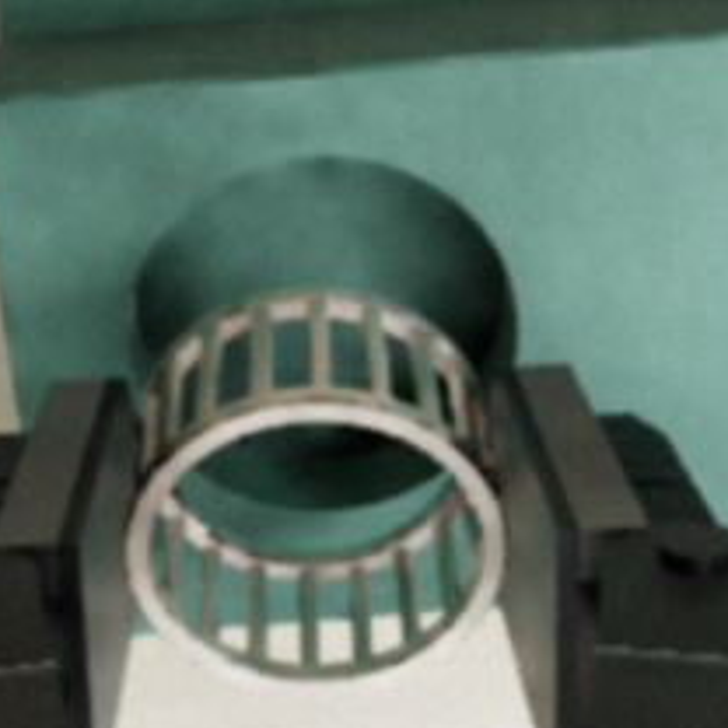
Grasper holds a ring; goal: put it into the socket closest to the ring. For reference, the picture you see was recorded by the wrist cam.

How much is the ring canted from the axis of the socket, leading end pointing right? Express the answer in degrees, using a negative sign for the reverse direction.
0.5

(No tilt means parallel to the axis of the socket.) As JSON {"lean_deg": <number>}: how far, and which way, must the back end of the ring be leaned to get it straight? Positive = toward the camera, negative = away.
{"lean_deg": 8.3}

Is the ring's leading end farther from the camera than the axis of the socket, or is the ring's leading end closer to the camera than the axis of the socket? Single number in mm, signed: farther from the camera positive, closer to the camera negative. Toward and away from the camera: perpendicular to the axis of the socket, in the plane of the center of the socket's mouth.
6.1

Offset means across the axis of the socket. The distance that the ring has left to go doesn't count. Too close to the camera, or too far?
Too far.
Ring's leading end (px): (310, 432)
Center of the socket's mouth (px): (322, 340)
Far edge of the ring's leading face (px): (319, 567)
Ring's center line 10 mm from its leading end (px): (313, 499)
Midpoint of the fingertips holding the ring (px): (314, 497)
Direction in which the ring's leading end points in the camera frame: [0.00, -0.51, 0.86]
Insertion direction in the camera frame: [0.00, -0.38, 0.93]
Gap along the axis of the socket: 7.3 mm
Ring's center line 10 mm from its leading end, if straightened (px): (313, 485)
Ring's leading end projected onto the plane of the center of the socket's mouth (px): (309, 397)
